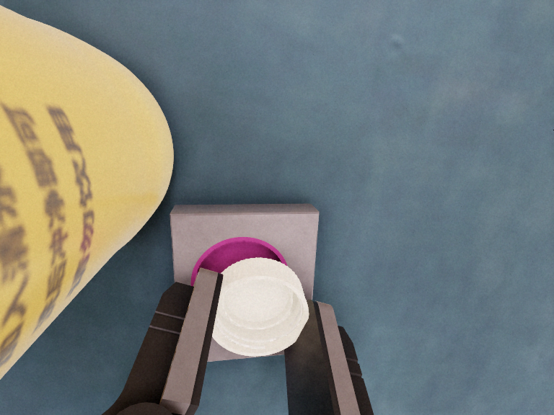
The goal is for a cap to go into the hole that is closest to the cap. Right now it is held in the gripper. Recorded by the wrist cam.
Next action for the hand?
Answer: Swing the cap's rear end 5.0° right and 5.8° towards the camera, pivoting on its leading end. Move the cap 4.7 mm left and 1.0 mm towards the camera. Then slide it straight in.
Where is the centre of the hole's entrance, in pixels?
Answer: (241, 282)
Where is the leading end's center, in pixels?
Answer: (257, 294)
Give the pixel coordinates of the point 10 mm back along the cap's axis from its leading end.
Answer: (258, 316)
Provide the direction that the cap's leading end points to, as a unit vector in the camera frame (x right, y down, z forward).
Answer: [-0.08, -0.39, 0.92]
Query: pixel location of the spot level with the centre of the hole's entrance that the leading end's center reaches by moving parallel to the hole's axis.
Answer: (255, 282)
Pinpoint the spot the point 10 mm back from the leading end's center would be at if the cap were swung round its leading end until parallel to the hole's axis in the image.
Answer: (260, 313)
